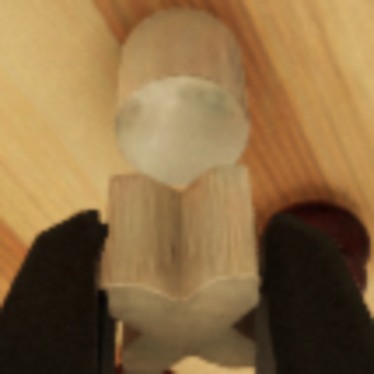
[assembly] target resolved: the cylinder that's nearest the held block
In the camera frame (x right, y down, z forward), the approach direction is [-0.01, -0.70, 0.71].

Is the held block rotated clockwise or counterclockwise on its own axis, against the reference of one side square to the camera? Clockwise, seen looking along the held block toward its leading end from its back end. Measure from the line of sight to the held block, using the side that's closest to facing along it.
Counterclockwise
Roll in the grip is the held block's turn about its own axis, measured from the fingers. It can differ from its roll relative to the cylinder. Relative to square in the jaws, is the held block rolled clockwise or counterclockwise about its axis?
Counterclockwise
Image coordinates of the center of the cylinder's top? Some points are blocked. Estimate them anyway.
[182, 134]
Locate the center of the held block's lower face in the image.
[184, 219]
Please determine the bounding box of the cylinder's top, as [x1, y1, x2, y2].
[114, 74, 250, 187]
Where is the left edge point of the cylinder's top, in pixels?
[113, 135]
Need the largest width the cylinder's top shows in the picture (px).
137 px
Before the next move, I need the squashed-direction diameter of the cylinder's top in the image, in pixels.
113 px
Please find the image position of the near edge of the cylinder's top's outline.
[181, 73]
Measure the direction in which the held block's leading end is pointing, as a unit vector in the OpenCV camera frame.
[-0.01, -0.75, 0.66]
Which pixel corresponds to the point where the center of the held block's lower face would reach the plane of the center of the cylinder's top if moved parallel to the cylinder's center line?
[183, 128]
